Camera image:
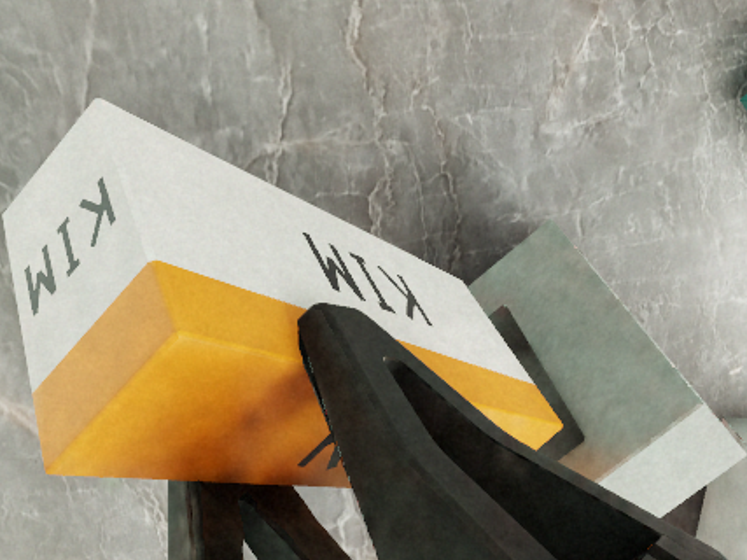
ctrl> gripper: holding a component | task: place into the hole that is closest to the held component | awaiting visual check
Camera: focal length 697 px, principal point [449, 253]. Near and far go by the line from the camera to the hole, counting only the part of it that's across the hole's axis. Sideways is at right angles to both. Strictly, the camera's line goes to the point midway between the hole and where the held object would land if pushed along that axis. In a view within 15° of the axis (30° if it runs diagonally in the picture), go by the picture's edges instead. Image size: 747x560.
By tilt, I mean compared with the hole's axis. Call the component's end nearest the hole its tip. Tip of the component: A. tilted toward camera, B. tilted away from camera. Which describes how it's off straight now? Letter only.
B
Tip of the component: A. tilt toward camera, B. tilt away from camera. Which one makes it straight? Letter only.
A
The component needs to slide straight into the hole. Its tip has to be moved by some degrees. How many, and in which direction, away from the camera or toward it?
15 degrees, toward the camera.
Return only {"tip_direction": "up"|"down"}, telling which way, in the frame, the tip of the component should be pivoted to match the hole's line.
{"tip_direction": "down"}
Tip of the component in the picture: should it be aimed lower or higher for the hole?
lower
